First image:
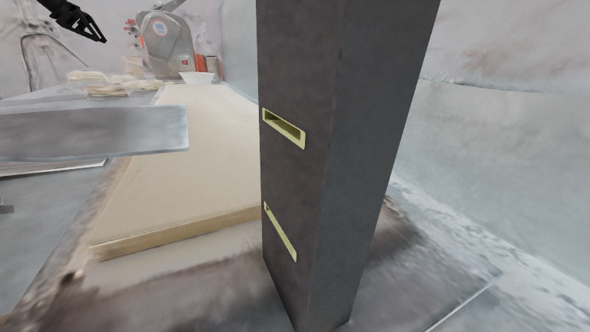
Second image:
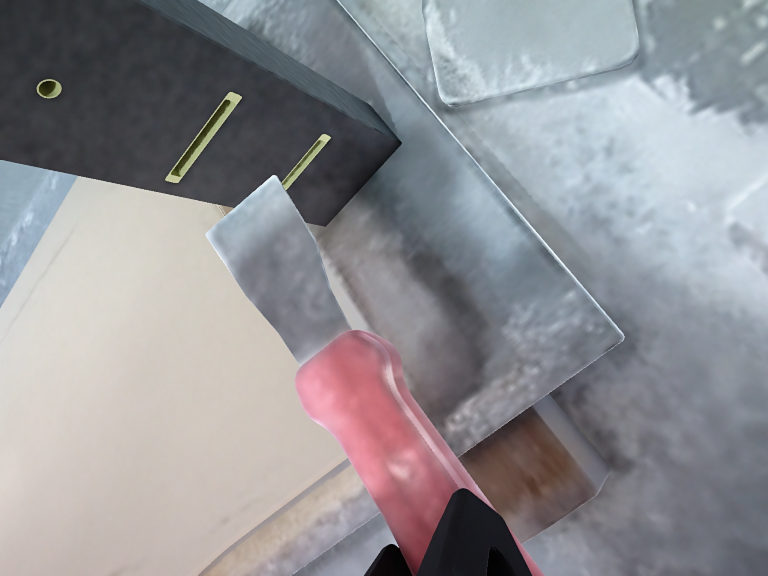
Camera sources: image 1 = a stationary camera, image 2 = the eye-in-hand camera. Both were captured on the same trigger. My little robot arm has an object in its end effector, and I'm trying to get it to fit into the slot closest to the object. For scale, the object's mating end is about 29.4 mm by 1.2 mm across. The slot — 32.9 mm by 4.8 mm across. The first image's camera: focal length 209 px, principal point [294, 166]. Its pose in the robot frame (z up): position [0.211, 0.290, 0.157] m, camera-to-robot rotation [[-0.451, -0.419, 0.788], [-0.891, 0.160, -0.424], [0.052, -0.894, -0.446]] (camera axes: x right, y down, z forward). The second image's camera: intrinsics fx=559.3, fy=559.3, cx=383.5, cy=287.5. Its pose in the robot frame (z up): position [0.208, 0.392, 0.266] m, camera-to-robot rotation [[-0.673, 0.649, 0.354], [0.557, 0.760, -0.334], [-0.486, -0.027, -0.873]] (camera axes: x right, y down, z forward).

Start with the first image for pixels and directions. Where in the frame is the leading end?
[188, 123]
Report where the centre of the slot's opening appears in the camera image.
[279, 124]
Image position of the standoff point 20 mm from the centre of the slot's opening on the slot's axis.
[223, 129]
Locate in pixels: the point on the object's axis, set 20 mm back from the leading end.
[106, 128]
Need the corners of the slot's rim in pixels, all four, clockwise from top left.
[264, 109], [300, 131], [299, 145], [264, 120]
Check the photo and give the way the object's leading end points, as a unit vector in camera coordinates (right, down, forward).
[0.90, -0.15, 0.41]
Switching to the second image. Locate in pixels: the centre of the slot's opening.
[202, 139]
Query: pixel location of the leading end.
[239, 204]
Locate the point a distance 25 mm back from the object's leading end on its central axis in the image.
[278, 266]
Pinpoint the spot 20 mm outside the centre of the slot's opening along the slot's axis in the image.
[230, 182]
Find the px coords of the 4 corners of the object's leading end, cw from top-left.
[204, 233], [272, 172], [274, 174], [207, 234]
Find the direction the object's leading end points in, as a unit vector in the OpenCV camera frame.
[-0.54, -0.78, 0.33]
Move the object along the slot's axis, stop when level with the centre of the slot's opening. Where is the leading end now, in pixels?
[195, 138]
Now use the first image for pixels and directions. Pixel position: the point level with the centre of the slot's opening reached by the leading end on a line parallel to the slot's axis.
[279, 117]
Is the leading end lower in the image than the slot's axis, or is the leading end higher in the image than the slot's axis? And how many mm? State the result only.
Higher, 2.6 mm
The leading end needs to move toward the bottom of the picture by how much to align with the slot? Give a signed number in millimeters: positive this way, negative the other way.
2.6
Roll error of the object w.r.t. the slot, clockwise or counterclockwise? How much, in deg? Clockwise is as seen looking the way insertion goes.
Clockwise, 11 degrees
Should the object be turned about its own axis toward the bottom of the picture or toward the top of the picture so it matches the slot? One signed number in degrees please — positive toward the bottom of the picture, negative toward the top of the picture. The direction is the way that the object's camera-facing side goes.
-11
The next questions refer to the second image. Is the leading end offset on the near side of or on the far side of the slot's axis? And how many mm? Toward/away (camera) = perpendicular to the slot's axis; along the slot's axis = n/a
Near side, 2.1 mm
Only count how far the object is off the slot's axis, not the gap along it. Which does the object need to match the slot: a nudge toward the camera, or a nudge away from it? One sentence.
It needs a nudge away from the camera.
